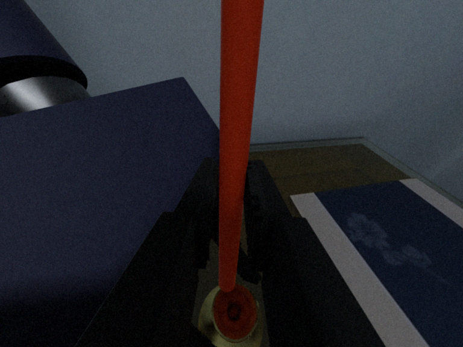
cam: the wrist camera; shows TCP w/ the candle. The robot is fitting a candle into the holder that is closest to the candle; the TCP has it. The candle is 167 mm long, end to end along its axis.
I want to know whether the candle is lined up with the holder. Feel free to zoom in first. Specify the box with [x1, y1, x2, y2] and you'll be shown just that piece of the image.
[170, 217, 300, 347]
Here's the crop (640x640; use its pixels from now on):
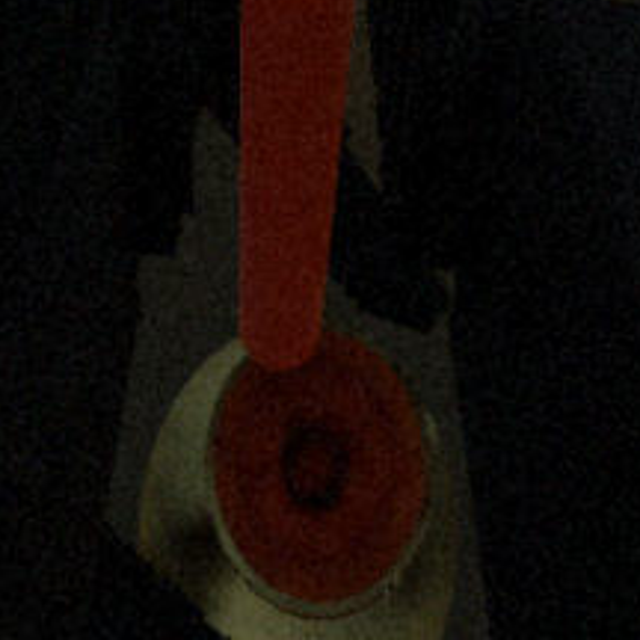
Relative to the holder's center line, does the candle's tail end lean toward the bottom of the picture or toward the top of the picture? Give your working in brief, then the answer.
Lower end at (280, 326)
50 mm back along its center line: (292, 95)
If it were straight, that would be at (293, 186)
The difference has a component of 94.6 px toward the top of the picture
At about 9.73 px/mm, that's 94.6 / 9.73 = 9.7 mm
Its tail end leans asin(9.7 / 50) = 11° that way, so its lower end points toward the bottom of the picture
Answer: Up
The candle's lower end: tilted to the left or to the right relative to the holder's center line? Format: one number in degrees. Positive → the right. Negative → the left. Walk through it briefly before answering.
Lower end at (280, 326)
50 mm back along its center line: (292, 95)
If it were straight, that would be at (293, 186)
The difference has a component of 1.6 px to the left
At about 9.68 px/mm, that's 1.6 / 9.68 = 0.2 mm
Its tail end leans asin(0.2 / 50) = 0° that way
Answer: 0
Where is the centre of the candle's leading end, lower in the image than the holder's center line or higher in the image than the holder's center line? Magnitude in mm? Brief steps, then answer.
Lower end at (280, 326), holder at (319, 452)
Gap along the axis ≈ 24.4 mm
Pushed straight in, it lands at (275, 367)
Its miss has a component of 84.4 px toward the top of the picture
Scale that way ≈ 7.99 px/mm
Offset = 84.4 / 7.99 = 10.6 mm
Answer: 10.6 mm higher
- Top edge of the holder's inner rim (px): (317, 333)
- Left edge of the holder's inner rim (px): (217, 451)
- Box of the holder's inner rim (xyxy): [218, 333, 419, 596]
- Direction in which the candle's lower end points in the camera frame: [-0.04, 0.85, 0.52]
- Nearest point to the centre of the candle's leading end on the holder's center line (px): (330, 421)
